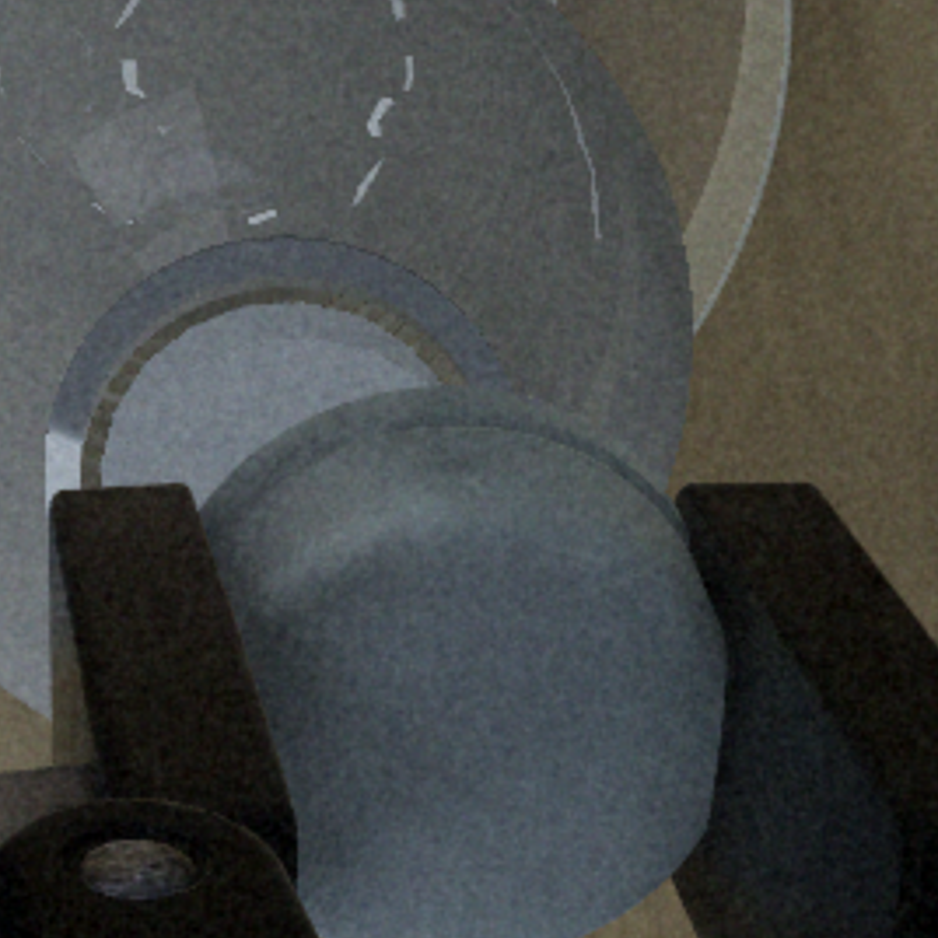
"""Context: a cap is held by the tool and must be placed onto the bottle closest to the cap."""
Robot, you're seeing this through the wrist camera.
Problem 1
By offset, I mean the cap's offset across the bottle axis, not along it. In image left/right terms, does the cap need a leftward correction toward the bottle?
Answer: Yes
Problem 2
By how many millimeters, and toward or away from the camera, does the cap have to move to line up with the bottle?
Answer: 1.7 mm toward the camera.
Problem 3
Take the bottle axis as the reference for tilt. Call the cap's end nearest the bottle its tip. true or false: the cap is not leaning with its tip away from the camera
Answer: true
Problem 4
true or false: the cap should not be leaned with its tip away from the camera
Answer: false
